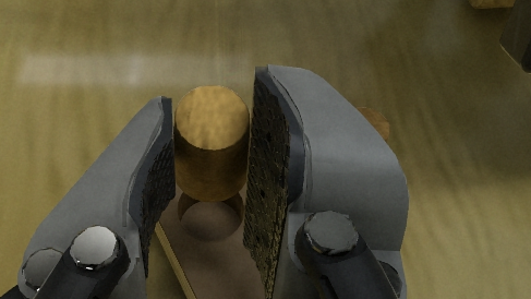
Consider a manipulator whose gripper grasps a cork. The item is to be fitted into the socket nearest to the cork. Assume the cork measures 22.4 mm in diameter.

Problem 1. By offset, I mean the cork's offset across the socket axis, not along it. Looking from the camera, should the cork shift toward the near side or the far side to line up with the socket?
Far side

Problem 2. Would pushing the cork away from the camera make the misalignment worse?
No

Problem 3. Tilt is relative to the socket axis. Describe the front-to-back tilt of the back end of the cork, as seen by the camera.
Leaning toward the camera
